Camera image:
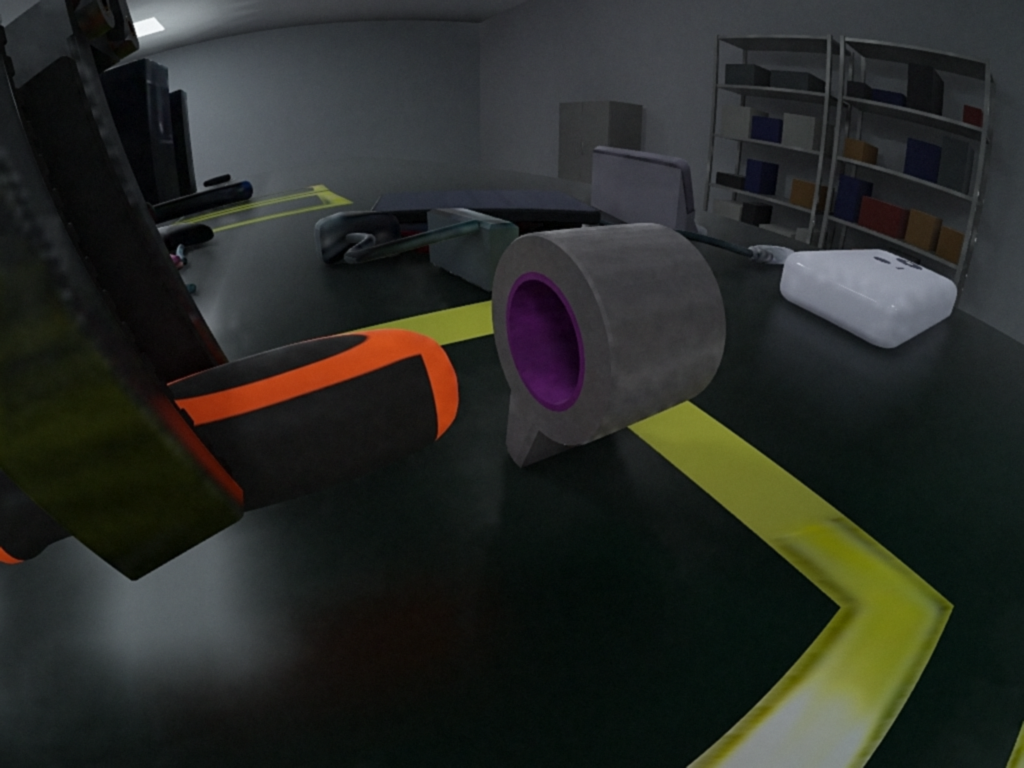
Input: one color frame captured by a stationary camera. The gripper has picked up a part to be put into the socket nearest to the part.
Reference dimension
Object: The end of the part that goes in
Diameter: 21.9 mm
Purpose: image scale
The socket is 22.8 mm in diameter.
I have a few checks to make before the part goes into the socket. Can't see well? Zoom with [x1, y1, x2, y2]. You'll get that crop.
[60, 80, 660, 680]
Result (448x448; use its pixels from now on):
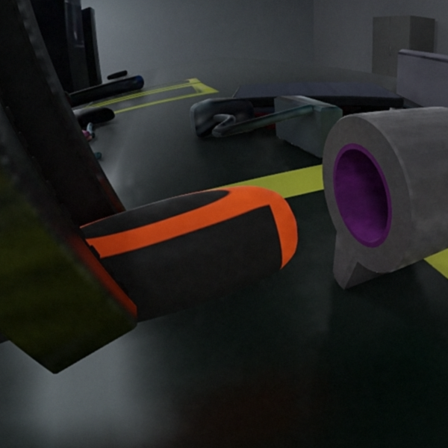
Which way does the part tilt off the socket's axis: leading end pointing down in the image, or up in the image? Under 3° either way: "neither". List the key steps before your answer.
Leading end at (295, 220)
30 mm back along its center line: (161, 258)
If it were straight, that would be at (161, 258)
The difference has a component of 0.2 px up in the image
At about 4.99 px/mm, that's 0.2 / 4.99 = 0.0 mm
Its rear end leans asin(0.0 / 30) = 0° that way
So: neither
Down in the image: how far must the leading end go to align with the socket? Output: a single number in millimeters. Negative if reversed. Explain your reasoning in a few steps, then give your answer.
Leading end at (295, 220), socket at (359, 196)
Gap along the axis ≈ 16.7 mm
Pushed straight in, it lands at (359, 203)
Its miss has a component of 6.7 px down in the image
Scale that way ≈ 4.18 px/mm
Offset = 6.7 / 4.18 = 1.6 mm
So: -1.6
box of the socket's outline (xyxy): [335, 148, 388, 242]
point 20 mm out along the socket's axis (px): (280, 217)
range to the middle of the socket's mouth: 8.2 cm
